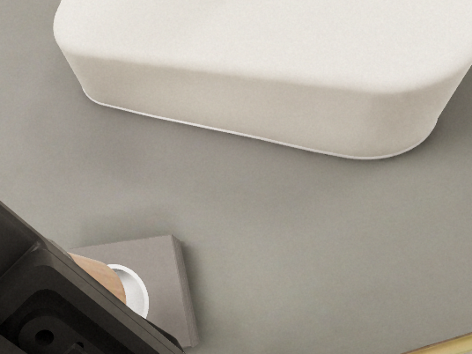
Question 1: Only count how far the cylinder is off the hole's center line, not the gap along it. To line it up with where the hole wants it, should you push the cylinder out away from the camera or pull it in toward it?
Push out

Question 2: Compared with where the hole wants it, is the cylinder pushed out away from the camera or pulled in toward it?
Pulled in
